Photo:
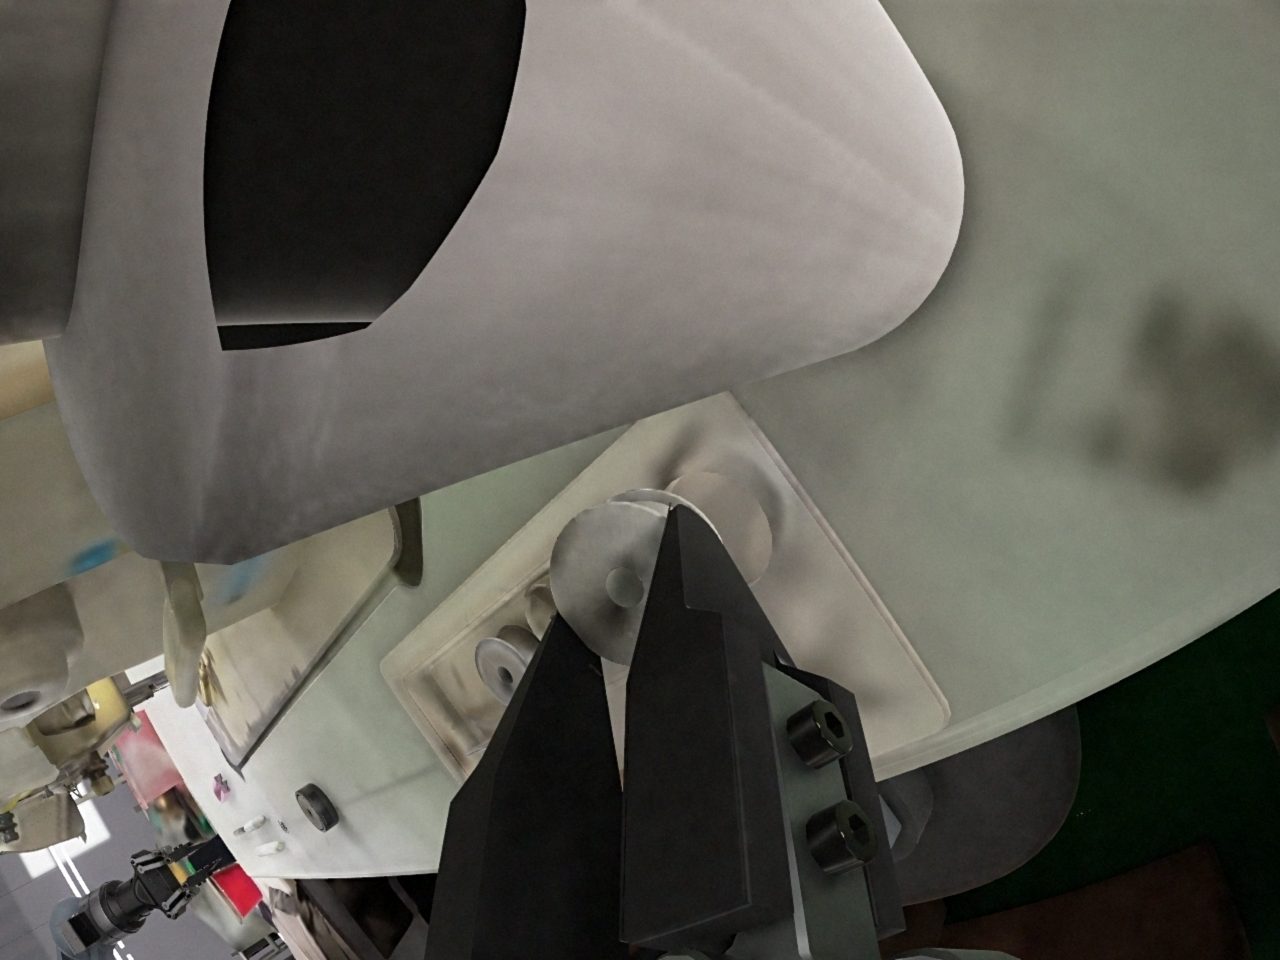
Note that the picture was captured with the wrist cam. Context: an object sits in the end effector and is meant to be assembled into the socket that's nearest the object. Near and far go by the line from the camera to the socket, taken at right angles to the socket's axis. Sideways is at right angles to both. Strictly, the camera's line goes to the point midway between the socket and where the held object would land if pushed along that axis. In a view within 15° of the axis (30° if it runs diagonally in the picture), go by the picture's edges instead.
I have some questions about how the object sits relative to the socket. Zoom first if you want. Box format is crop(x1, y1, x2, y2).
crop(490, 210, 900, 620)
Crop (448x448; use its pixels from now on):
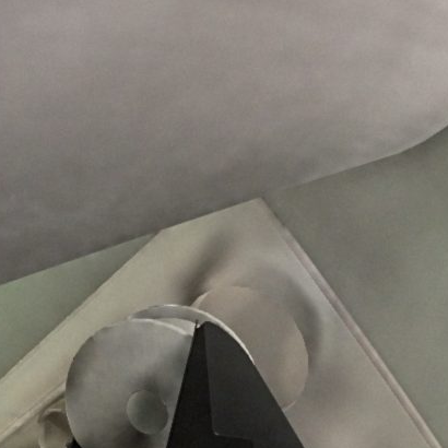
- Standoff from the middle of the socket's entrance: 33.0 mm
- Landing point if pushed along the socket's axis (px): x=268, y=319
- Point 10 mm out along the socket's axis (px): x=216, y=374

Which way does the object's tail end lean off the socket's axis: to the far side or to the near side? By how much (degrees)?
10 degrees to the near side

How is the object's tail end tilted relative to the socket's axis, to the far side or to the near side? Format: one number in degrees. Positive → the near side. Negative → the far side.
10
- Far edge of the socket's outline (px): x=195, y=390
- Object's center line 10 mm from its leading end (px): x=148, y=411
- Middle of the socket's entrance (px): x=240, y=355
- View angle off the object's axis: 29 degrees
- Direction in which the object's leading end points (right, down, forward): [0.41, -0.18, 0.89]
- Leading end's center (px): x=177, y=389

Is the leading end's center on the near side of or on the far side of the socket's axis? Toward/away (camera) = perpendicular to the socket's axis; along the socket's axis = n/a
Near side

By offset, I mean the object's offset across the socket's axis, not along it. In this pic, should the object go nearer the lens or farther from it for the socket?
Farther
